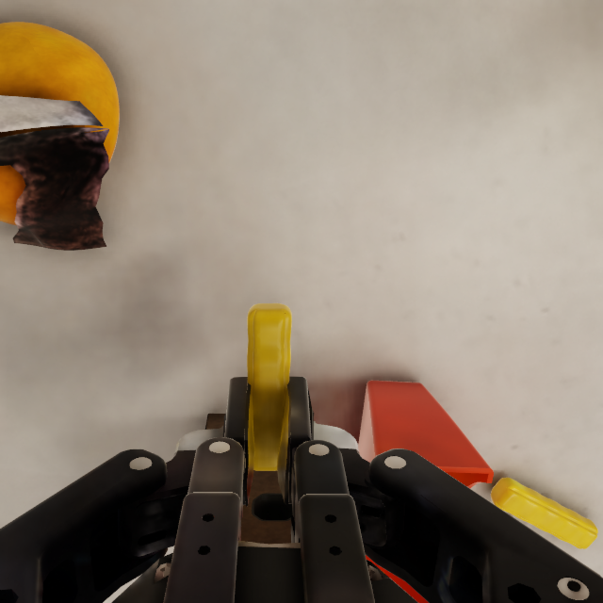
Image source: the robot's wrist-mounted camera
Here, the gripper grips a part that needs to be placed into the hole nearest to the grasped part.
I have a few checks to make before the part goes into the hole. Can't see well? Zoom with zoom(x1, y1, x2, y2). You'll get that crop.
zoom(150, 290, 390, 530)
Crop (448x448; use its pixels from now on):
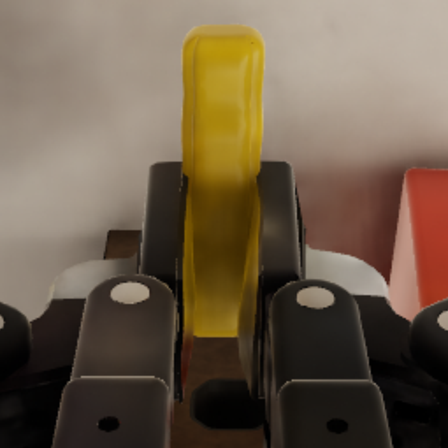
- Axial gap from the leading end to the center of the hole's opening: 16 mm
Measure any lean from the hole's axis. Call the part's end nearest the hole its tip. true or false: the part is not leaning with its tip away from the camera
true
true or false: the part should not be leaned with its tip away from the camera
false
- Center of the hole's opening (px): (232, 404)
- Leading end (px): (217, 325)
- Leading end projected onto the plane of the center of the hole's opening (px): (215, 402)
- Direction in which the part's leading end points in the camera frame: [-0.03, 0.96, 0.28]
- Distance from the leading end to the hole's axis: 3 mm
